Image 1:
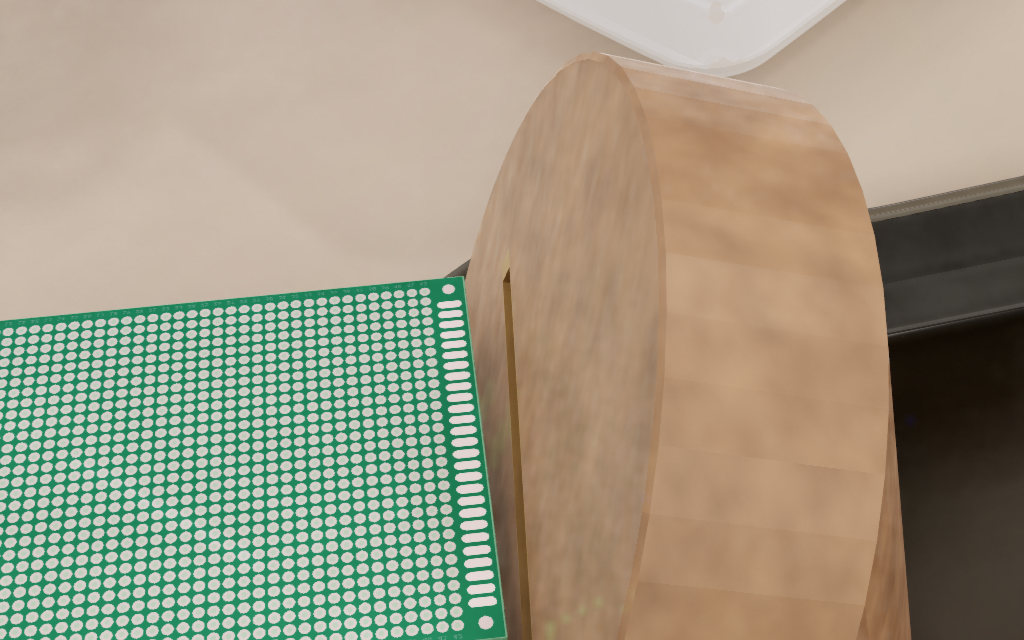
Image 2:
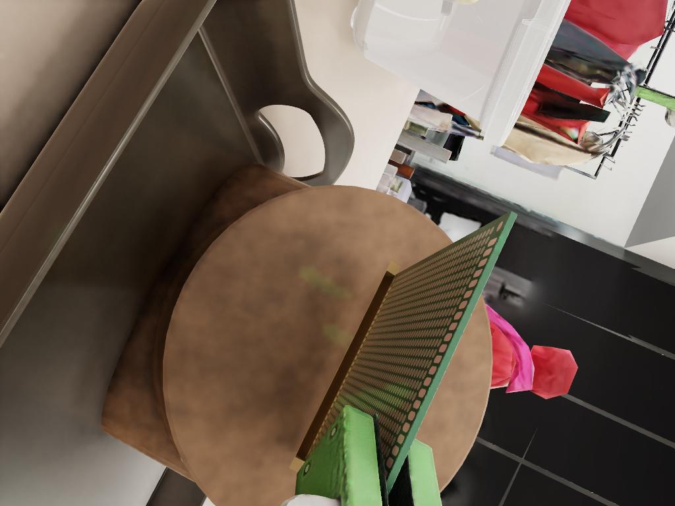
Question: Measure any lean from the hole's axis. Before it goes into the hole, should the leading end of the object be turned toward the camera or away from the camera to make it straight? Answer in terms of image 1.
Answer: away
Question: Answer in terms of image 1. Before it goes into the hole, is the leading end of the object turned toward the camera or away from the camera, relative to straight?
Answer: toward
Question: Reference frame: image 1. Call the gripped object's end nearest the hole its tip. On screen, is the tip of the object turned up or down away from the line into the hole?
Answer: up
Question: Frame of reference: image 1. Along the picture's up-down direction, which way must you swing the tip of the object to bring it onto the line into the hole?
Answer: Downward
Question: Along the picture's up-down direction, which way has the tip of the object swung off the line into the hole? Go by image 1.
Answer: Upward
